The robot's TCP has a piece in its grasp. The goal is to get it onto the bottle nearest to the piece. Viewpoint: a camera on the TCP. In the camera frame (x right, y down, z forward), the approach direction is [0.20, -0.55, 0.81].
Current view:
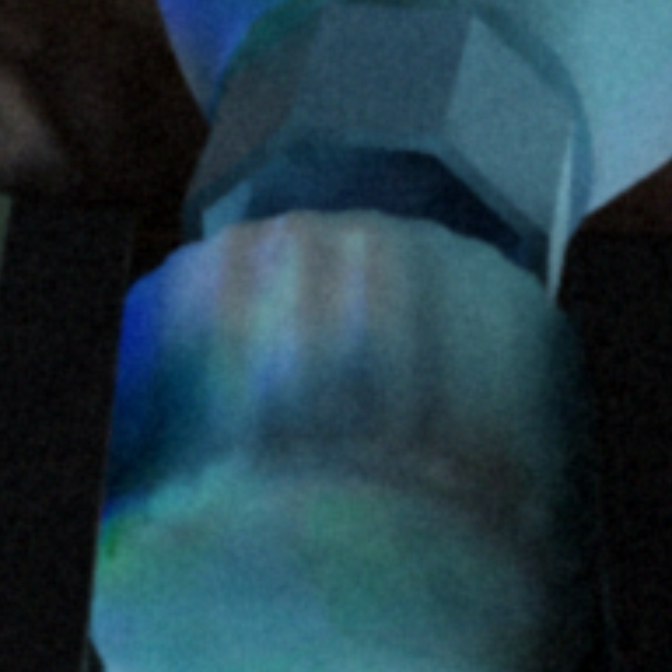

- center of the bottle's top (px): (363, 283)
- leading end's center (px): (340, 387)
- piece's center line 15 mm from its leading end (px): (336, 569)
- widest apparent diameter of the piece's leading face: 501 px
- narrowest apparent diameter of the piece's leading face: 344 px
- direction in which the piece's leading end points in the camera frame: [0.04, -0.68, 0.73]
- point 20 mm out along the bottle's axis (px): (312, 467)
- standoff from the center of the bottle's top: 13.9 mm
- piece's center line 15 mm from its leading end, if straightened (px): (298, 538)
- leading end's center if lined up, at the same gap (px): (329, 408)
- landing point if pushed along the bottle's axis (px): (373, 262)

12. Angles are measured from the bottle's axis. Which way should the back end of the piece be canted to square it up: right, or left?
It should be canted left.

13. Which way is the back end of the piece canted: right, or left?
It's canted right.

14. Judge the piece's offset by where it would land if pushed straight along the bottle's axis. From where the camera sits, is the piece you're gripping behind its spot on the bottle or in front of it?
In front

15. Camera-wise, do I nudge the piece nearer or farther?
farther

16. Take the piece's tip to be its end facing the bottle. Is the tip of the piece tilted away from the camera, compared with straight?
No

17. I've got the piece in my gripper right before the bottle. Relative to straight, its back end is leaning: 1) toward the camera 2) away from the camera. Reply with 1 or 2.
2
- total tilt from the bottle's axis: 13°
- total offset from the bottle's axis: 1.9 mm
